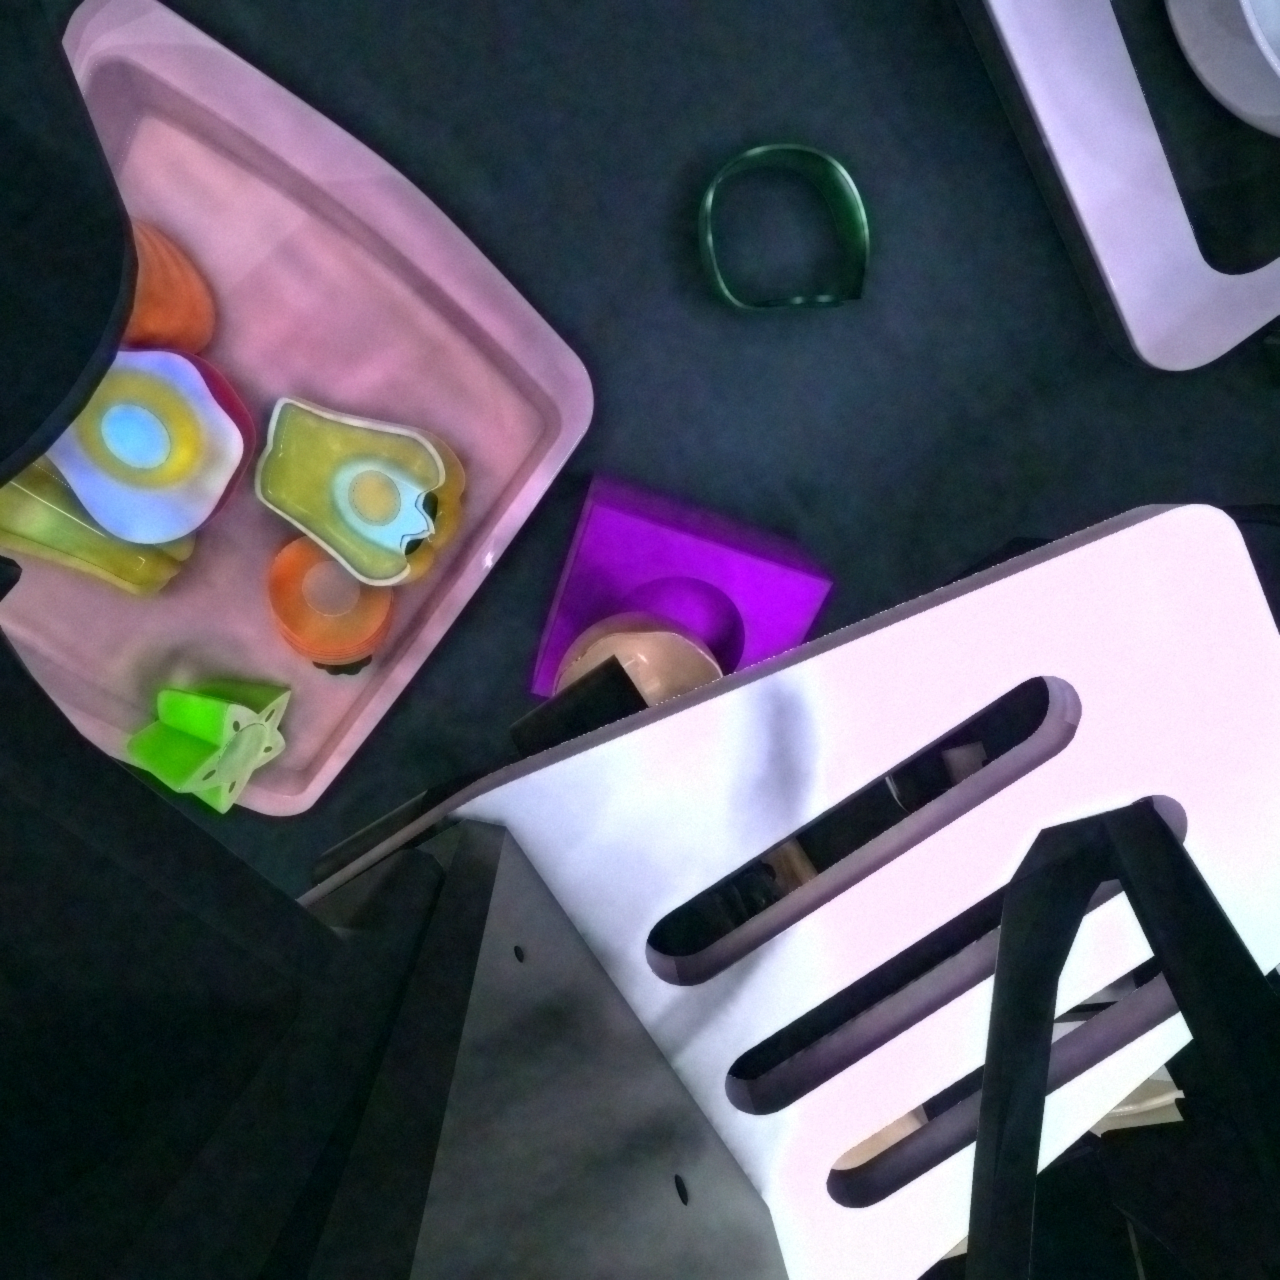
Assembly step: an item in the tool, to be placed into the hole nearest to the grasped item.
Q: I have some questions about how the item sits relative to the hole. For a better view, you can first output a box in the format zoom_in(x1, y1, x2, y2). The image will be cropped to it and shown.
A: zoom_in(450, 410, 840, 800)
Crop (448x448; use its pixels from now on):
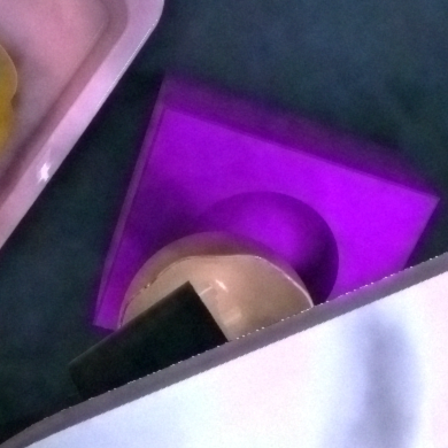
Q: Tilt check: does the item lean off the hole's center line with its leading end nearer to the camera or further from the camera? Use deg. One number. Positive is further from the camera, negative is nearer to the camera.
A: -1
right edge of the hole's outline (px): x=338, y=255
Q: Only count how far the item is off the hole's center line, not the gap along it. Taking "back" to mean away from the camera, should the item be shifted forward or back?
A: back
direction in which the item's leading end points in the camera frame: [-0.08, -0.47, 0.88]
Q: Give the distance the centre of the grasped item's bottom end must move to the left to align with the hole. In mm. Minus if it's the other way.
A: -13
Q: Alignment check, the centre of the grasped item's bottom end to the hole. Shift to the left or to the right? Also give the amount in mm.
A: right, 13 mm
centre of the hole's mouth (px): x=257, y=268
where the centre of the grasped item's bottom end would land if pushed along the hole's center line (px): x=208, y=260
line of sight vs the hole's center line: 28 degrees
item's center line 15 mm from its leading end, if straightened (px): x=212, y=309
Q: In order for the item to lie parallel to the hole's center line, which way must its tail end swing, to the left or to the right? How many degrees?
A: left, 1 degree
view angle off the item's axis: 30 degrees
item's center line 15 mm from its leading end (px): x=214, y=310
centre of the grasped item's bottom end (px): x=209, y=279
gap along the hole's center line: 10 mm
